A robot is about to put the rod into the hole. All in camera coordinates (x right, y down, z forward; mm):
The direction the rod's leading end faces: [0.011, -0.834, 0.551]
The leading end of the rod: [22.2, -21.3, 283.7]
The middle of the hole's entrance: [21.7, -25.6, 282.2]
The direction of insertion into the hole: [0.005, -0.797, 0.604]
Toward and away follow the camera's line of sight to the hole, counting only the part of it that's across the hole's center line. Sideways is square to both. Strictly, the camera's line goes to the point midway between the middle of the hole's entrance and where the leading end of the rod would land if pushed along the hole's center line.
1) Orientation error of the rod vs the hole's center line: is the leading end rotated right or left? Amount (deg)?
1 deg right
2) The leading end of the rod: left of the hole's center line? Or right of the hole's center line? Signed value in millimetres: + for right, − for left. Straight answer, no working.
0.1
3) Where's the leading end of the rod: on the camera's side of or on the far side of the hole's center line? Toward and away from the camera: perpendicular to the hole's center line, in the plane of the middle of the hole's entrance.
Far side
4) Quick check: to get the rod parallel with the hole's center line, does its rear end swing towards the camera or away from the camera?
Towards
